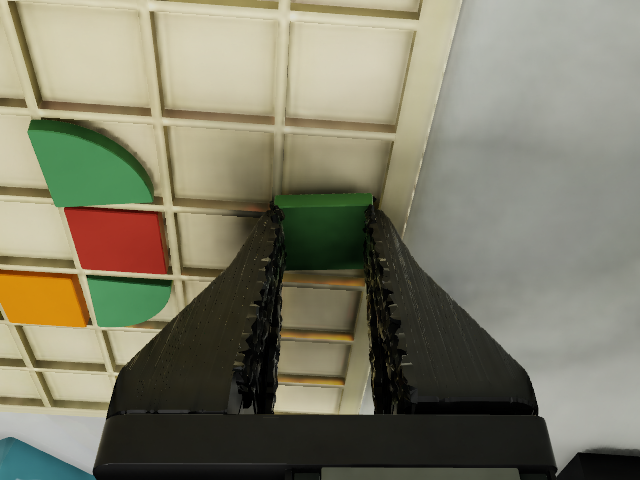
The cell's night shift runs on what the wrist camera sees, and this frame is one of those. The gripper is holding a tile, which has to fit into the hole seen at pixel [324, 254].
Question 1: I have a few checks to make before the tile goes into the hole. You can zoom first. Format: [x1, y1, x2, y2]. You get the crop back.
[210, 80, 490, 360]
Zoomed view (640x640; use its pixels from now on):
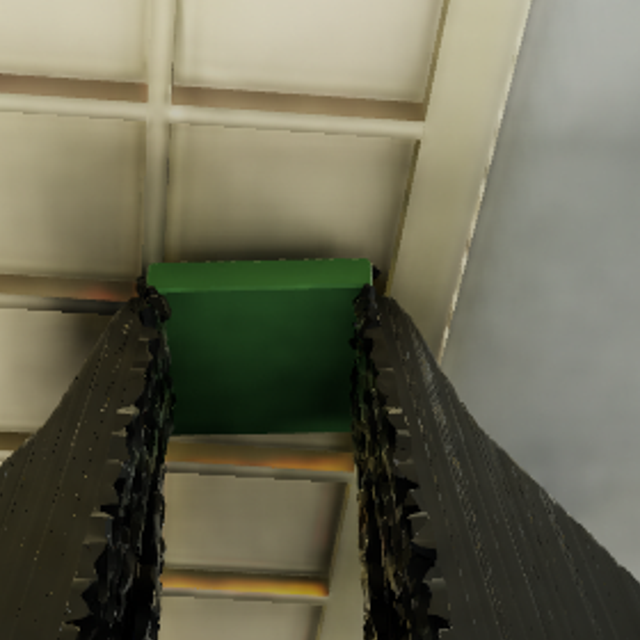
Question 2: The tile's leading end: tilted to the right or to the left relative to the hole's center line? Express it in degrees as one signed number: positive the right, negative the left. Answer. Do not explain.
-1
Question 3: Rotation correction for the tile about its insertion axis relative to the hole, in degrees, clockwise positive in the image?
+6
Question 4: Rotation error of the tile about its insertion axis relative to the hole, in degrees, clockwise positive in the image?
-6
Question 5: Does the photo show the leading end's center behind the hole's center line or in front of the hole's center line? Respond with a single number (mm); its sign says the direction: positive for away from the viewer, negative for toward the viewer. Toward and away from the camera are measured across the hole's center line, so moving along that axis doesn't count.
-13
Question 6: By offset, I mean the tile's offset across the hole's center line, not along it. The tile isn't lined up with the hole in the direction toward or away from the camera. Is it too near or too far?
Too near
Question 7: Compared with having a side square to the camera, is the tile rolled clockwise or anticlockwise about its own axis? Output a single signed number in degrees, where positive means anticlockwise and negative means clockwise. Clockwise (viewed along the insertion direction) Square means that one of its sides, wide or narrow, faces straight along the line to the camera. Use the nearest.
2
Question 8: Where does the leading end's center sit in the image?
[262, 337]
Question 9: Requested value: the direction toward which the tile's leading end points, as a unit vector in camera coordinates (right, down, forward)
[0.00, -0.73, 0.68]
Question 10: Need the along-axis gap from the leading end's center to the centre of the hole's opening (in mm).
1 mm
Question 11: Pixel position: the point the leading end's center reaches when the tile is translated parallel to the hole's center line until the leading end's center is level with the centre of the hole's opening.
[262, 328]
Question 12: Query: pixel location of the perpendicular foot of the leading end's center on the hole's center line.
[262, 407]
